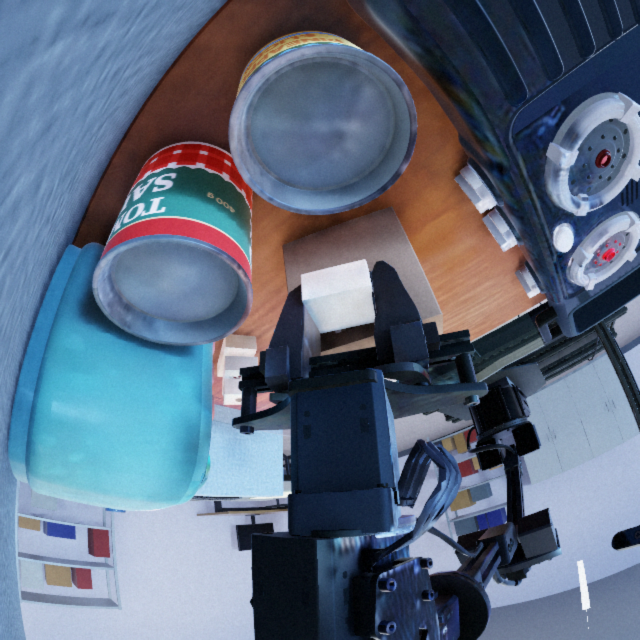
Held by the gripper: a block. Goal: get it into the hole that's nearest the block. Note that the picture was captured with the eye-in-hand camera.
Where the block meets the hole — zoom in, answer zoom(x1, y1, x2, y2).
zoom(290, 240, 450, 400)
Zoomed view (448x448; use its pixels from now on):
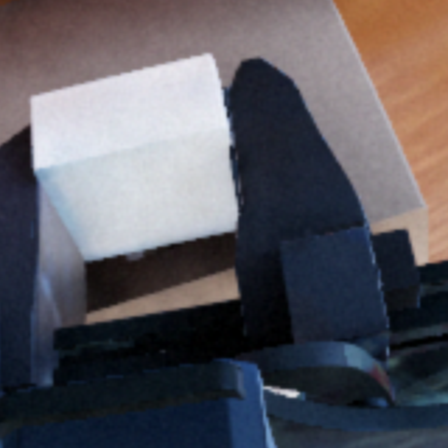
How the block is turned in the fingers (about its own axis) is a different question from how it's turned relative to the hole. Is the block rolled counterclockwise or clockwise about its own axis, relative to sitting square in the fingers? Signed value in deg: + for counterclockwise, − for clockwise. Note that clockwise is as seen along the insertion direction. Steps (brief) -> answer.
Across its leading end, its midline runs from (82, 227) to (246, 191)
Square in the fingers, that would run from (82, 225) to (246, 193)
So it's rolled about 2° counterclockwise
Final answer: +2
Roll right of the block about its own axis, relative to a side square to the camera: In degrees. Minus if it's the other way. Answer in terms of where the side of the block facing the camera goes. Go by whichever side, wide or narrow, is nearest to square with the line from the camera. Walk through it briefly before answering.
Across its leading end, its midline runs from (82, 227) to (246, 191)
Square to the camera, that would run from (84, 240) to (241, 178)
So it's rolled about 11° left
Final answer: -11
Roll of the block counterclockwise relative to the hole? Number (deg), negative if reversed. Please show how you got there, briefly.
Across its leading end, its midline runs from (82, 227) to (246, 191)
Matched to the hole, that would run from (83, 233) to (244, 185)
So it's rolled about 5° clockwise
Final answer: -5
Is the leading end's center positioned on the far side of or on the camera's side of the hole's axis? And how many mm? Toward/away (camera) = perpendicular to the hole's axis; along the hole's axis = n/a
0.0 mm
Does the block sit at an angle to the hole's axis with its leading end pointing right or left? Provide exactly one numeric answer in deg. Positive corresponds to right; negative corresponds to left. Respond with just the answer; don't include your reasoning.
-3
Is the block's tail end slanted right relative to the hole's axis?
yes
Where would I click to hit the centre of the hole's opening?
(201, 198)
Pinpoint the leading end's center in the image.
(163, 209)
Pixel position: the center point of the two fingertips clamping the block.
(140, 124)
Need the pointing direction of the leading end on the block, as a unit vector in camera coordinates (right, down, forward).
[0.28, 0.52, 0.81]
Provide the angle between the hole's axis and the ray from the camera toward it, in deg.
34°
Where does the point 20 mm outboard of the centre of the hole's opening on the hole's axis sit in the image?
(173, 136)
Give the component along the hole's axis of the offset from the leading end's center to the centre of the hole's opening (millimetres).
2.1 mm
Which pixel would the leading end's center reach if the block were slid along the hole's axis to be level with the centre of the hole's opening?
(166, 215)
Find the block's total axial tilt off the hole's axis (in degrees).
3°
